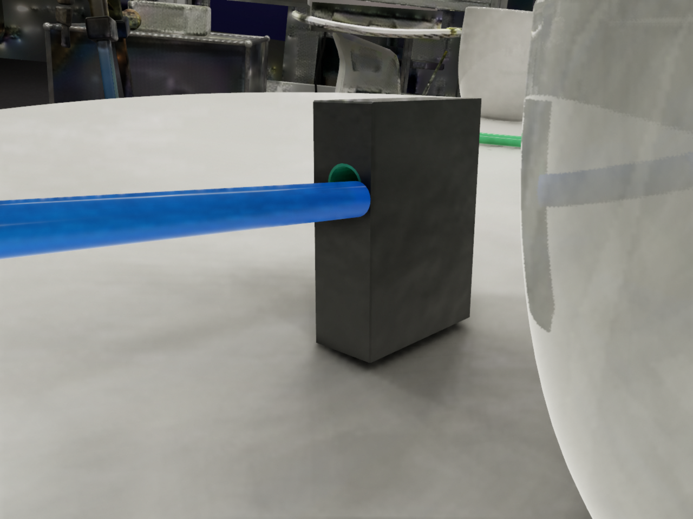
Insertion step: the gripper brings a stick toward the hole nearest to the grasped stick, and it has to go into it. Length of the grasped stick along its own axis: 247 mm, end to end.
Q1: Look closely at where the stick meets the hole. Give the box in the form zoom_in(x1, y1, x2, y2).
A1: zoom_in(260, 110, 420, 270)
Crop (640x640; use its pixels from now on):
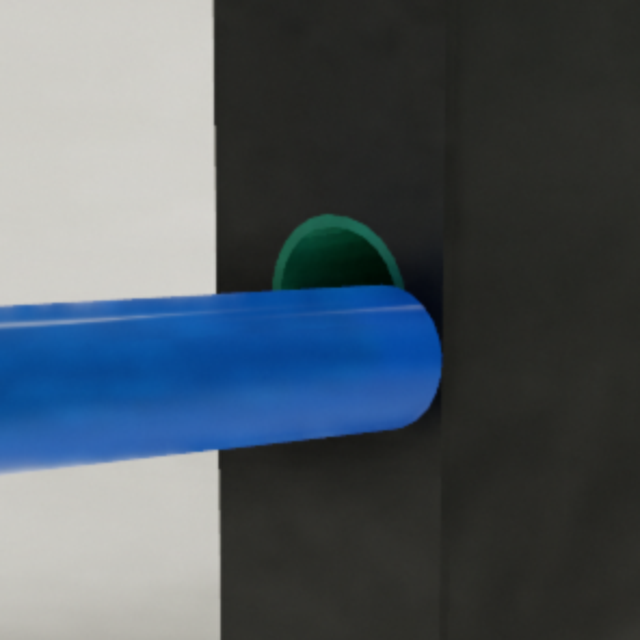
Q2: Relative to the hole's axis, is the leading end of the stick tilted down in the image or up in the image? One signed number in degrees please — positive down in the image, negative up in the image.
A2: 4
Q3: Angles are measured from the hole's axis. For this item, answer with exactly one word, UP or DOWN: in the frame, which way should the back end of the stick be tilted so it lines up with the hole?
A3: DOWN
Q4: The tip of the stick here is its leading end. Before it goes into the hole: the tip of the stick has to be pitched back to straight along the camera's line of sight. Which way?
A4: Toward the lens
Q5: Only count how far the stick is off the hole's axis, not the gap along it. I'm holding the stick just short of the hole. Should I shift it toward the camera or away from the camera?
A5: I should shift it away from the camera.
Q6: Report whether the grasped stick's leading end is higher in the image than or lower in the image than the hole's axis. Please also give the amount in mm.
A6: 3.4 mm lower
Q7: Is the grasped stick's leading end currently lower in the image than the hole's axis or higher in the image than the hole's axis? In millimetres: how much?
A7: 3.4 mm lower
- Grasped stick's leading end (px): (385, 357)
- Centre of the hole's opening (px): (338, 304)
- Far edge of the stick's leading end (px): (331, 366)
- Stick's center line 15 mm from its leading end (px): (195, 374)
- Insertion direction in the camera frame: [0.68, -0.19, 0.70]
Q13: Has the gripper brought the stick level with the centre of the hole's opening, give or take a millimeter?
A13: Yes
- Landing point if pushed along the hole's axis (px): (395, 355)
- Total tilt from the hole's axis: 5 degrees
